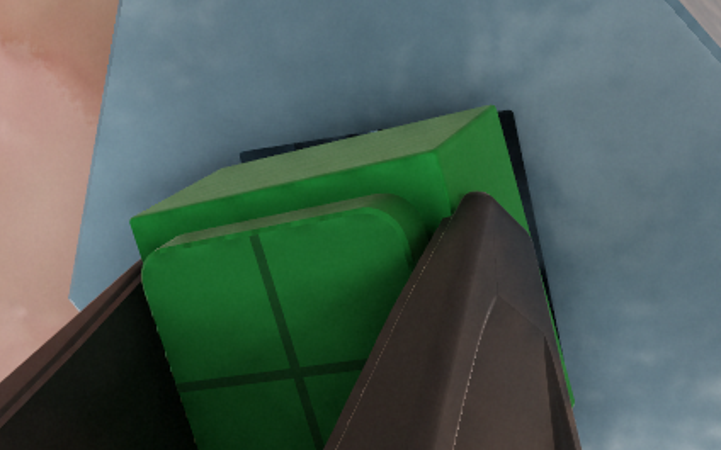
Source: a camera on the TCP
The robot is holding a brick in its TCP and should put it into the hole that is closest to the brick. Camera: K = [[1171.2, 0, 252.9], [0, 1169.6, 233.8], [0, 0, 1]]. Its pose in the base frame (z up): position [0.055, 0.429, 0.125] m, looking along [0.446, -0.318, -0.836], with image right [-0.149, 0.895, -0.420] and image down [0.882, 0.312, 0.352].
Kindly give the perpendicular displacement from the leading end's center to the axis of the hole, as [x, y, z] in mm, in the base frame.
[3.2, -1.5, 0.0]
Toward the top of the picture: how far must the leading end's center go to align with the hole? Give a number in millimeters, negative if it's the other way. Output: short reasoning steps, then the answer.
Leading end at (390, 281), hole at (400, 269)
Gap along the axis ≈ 9.7 mm
Pushed straight in, it lands at (418, 248)
Its miss has a component of 23.6 px toward the top of the picture
Scale that way ≈ 8.09 px/mm
Offset = 23.6 / 8.09 = 2.9 mm
Answer: -2.9
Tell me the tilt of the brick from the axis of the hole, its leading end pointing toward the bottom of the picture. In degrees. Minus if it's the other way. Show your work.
Leading end at (390, 281)
20 mm back along its center line: (315, 355)
If it were straight, that would be at (319, 366)
The difference has a component of 10.4 px toward the top of the picture
At about 9.67 px/mm, that's 10.4 / 9.67 = 1.1 mm
Its rear end leans asin(1.1 / 20) = 3° that way, so its leading end points toward the bottom of the picture
Answer: +3
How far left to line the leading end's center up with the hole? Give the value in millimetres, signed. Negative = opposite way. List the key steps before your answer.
Leading end at (390, 281), hole at (400, 269)
Gap along the axis ≈ 9.7 mm
Pushed straight in, it lands at (418, 248)
Its miss has a component of 17.1 px right
Scale that way ≈ 8.62 px/mm
Offset = 17.1 / 8.62 = 2.0 mm
Answer: +2.0
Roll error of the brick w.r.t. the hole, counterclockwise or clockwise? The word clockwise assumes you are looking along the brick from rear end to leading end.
counterclockwise
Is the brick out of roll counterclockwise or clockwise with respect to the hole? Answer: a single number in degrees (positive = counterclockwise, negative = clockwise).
+4
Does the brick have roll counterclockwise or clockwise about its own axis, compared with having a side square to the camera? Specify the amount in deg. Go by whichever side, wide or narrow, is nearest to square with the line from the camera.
clockwise, 32°
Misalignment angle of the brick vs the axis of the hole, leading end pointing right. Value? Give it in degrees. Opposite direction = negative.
+1
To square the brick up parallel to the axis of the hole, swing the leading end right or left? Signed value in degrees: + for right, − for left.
-1
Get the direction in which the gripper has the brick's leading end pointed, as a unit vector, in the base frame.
[0.05, 0.03, -1.00]
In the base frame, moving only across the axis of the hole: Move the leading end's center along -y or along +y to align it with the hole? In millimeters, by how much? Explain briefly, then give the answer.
Move right ≈ -2.0 mm, along [-0.16, 0.99, 0.00]
Move toward the bottom of the picture ≈ 2.9 mm, along [0.99, 0.16, 0.00]
y: -2.0 × 0.99 + 2.9 × 0.16 = -1.5 mm
Answer: -y, 1.5 mm
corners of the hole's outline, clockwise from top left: (238, 152), (512, 109), (570, 392), (306, 402)
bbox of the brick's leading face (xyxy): [218, 102, 576, 432]
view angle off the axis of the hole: 29°
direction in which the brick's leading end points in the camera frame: [0.44, -0.30, 0.85]
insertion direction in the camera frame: [0.42, -0.35, 0.84]
